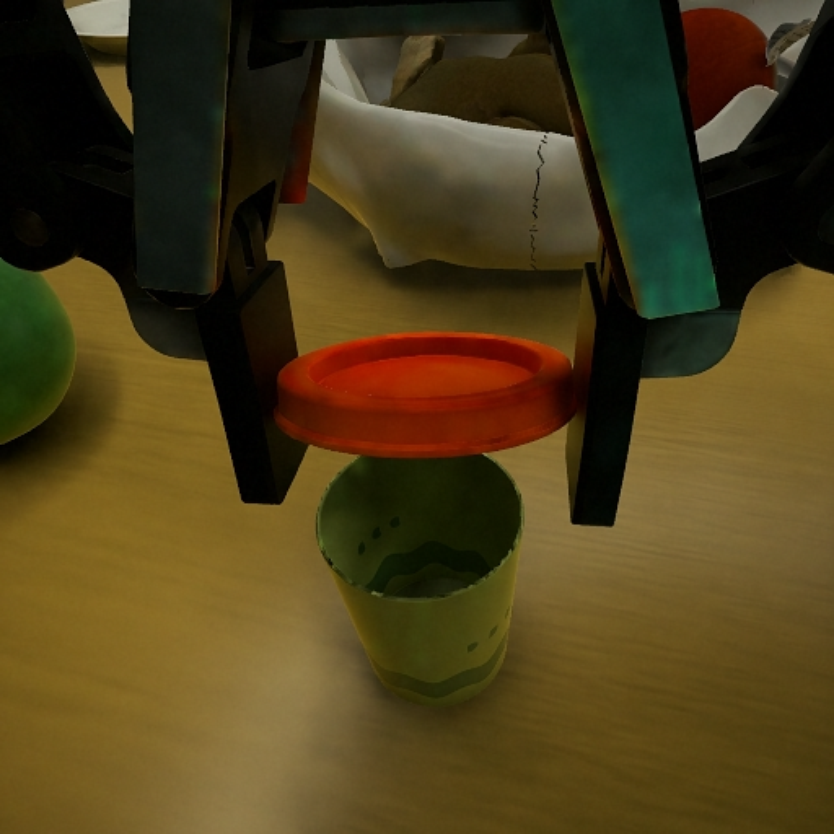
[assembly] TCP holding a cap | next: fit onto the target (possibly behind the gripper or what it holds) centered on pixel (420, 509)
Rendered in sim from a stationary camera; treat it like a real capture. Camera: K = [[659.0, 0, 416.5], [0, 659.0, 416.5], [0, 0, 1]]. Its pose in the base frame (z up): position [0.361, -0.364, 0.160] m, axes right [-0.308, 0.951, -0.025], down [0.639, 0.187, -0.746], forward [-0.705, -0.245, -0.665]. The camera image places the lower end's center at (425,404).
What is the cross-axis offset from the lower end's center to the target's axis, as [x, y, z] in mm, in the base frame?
[-4.4, -3.1, 0.0]
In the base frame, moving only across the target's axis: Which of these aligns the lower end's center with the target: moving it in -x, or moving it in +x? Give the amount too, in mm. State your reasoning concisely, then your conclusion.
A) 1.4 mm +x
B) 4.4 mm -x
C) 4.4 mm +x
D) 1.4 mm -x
Move right ≈ -1.6 mm, along [-0.32, 0.95, 0.00]
Move away from the camera ≈ 5.2 mm, along [-0.95, -0.32, 0.00]
x: -1.6 × -0.32 + 5.2 × -0.95 = -4.4 mm
So: B
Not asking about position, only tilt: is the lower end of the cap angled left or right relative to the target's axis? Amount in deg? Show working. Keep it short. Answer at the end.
Lower end at (425,404)
10 mm back along its center line: (424,348)
If it were straight, that would be at (425,358)
The difference has a component of 0.5 px left
At about 5.95 px/mm, that's 0.5 / 5.95 = 0.1 mm
Its tail end leans asin(0.1 / 10) = 1° that way, so its lower end points right
So: right, 1 deg
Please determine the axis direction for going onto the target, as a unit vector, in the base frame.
[0.00, 0.00, -1.00]
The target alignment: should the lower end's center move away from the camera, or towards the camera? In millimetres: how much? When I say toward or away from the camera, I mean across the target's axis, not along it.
away, 5.2 mm
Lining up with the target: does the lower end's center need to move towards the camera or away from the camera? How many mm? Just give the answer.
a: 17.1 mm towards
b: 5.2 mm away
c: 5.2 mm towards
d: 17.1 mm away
b
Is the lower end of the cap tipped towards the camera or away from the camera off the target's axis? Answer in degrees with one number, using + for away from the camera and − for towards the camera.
-22
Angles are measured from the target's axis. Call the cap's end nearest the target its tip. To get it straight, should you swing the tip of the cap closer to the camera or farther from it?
farther
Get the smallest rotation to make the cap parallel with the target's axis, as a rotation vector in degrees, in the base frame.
[-7, 20, 0]
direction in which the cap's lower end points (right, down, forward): [0.04, 0.94, 0.34]
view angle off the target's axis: 40 deg
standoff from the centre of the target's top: 34.4 mm
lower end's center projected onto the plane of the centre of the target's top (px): (428,528)
